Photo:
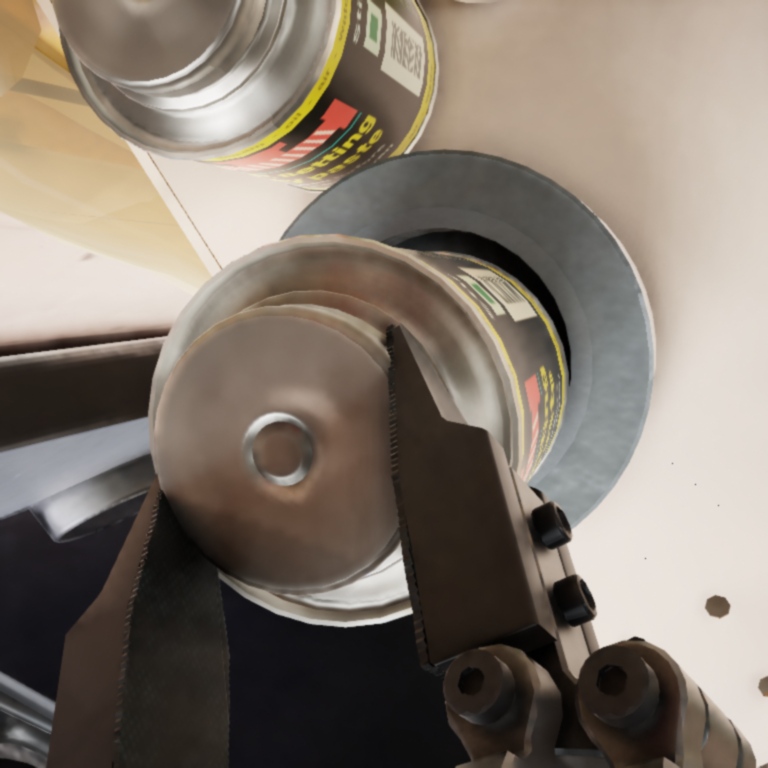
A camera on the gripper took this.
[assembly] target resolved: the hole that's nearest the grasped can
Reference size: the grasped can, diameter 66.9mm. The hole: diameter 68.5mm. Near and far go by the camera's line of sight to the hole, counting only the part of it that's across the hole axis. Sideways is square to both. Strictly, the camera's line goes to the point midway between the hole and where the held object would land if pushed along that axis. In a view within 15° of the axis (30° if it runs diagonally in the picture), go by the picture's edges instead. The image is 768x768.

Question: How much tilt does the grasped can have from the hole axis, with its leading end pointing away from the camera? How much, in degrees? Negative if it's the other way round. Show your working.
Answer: If it were straight, the grasped can would be seen about 16° from end-on
It's seen about 15° from end-on
Its back end leans 16 - 15 = 1° towards the camera, so its leading end points away from the camera
Answer: 1
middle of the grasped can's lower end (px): (435, 384)
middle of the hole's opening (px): (434, 364)
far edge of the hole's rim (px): (319, 411)
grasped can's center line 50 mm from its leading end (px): (376, 410)
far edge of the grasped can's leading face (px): (322, 429)
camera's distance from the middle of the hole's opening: 22.7 cm
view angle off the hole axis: 16°

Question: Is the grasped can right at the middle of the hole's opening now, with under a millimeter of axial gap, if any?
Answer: yes
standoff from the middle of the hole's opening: 0.9 mm
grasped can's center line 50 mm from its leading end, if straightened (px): (373, 412)
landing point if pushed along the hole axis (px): (436, 383)
